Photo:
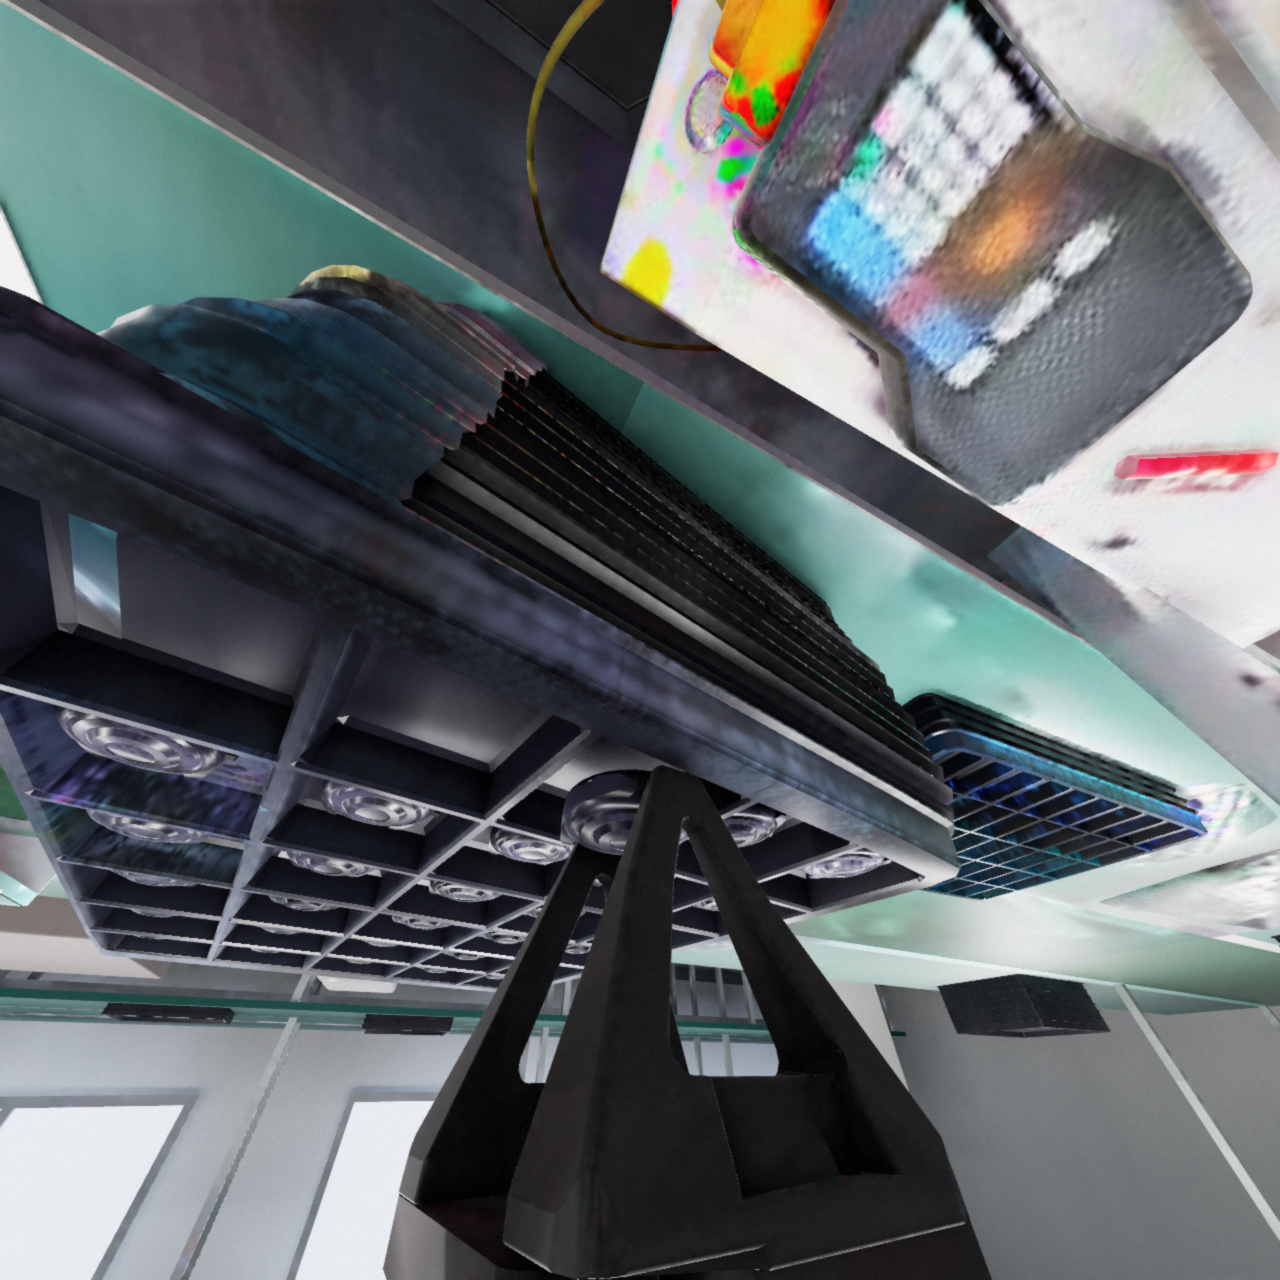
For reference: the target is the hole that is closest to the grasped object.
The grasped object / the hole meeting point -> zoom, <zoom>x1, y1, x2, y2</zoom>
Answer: <zoom>450, 370, 990, 910</zoom>
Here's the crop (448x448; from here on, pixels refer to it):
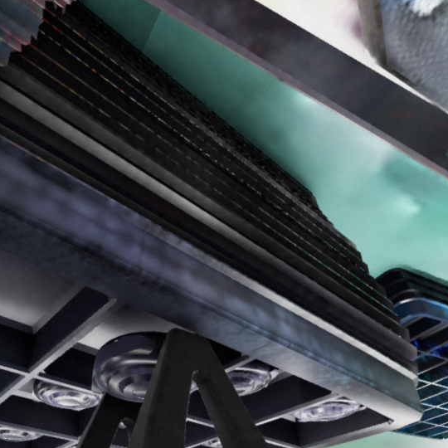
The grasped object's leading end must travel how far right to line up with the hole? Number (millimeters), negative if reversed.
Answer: -4
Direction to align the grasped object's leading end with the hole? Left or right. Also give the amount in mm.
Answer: left, 4 mm
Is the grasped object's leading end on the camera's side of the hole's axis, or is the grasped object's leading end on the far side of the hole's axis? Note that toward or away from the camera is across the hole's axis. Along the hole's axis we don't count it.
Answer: camera's side
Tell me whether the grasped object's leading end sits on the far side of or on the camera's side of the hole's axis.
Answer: camera's side
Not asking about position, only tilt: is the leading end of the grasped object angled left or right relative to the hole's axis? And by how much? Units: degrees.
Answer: 0°
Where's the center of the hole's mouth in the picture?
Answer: x=139, y=366
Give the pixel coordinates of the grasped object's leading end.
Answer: x=149, y=357
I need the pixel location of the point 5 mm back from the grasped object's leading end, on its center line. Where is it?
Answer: x=149, y=370
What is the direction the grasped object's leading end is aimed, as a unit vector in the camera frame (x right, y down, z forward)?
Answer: [-0.01, -0.67, 0.74]
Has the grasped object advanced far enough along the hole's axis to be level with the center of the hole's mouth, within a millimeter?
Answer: no
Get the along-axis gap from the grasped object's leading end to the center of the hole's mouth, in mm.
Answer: 4 mm
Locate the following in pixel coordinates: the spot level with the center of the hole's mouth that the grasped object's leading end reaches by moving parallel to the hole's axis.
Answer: x=149, y=346
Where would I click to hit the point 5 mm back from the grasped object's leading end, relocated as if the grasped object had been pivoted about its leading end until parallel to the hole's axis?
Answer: x=149, y=370
